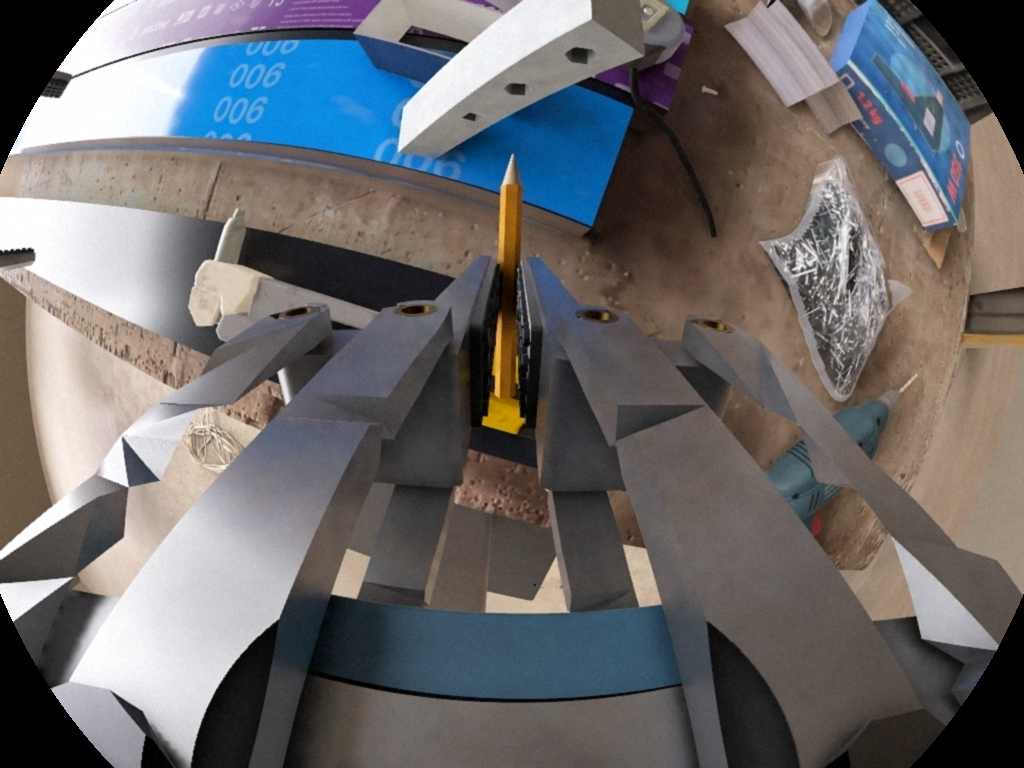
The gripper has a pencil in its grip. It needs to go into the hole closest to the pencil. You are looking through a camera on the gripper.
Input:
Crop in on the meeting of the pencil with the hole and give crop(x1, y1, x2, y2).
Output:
crop(400, 70, 590, 260)
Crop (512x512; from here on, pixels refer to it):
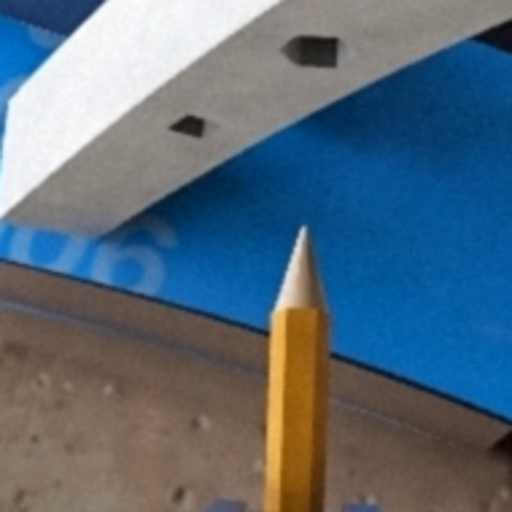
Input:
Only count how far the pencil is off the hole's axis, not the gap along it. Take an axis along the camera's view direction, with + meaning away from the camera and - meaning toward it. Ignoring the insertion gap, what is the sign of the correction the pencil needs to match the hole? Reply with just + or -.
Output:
+
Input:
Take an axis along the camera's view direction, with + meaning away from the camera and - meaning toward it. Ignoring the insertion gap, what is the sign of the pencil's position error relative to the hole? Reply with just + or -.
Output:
-
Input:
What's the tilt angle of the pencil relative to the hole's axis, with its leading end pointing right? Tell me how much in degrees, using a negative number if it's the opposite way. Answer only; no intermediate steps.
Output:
-1.2
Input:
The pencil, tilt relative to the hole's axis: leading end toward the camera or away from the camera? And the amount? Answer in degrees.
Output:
5.0° toward
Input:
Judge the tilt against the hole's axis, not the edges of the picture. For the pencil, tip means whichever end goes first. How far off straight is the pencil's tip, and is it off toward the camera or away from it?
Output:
5.0°, toward the camera
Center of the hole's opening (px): x=317, y=52
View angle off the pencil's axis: 73.9°
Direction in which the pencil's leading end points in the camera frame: [0.03, -0.95, -0.32]
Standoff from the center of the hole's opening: 29 mm
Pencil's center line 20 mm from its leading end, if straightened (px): x=296, y=370
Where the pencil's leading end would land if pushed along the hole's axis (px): x=316, y=45
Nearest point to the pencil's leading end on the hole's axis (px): x=306, y=231
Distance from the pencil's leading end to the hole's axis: 2 mm
